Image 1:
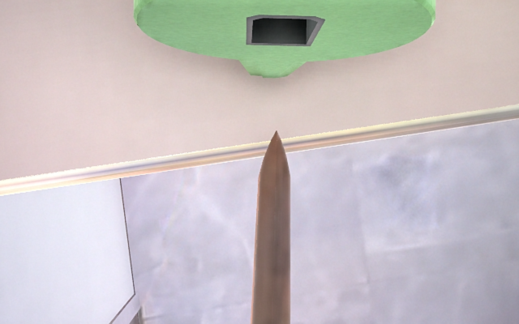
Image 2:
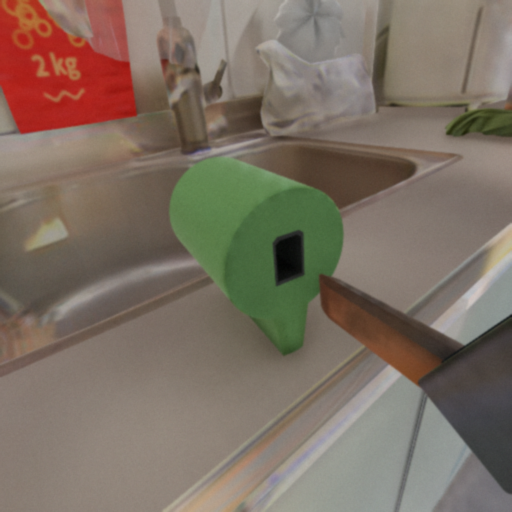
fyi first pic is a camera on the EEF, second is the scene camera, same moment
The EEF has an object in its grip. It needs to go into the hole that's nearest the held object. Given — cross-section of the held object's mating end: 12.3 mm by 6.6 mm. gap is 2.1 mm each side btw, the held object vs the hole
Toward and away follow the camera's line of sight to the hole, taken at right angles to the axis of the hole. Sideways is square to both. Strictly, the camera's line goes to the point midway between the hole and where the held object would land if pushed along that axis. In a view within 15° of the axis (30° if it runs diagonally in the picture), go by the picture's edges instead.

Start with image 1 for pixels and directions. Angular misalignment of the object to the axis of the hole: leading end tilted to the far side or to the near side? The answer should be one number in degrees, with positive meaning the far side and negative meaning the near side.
5.8
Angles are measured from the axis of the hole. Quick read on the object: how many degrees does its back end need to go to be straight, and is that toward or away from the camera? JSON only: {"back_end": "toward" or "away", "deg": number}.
{"back_end": "away", "deg": 5.8}
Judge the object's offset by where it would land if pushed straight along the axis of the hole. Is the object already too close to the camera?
No
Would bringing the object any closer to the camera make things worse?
No
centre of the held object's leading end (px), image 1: (274, 134)
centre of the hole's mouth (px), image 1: (282, 32)
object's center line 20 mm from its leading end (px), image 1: (271, 243)
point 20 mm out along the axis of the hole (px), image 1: (280, 143)
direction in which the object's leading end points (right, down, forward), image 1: [0.03, -0.99, 0.10]
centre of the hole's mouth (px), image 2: (289, 258)
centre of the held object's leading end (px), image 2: (319, 288)
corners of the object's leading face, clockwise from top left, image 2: (316, 273), (320, 271), (322, 304), (318, 305)
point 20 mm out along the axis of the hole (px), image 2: (325, 283)
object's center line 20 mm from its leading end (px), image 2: (365, 318)
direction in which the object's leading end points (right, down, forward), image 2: [-0.46, -0.31, 0.83]
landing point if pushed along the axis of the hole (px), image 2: (287, 265)
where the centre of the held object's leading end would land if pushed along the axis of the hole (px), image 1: (276, 36)
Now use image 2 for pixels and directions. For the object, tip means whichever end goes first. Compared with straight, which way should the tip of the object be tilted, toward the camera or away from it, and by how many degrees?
Toward the camera, 4.9°
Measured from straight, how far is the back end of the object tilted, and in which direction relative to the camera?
4.9°, toward the camera
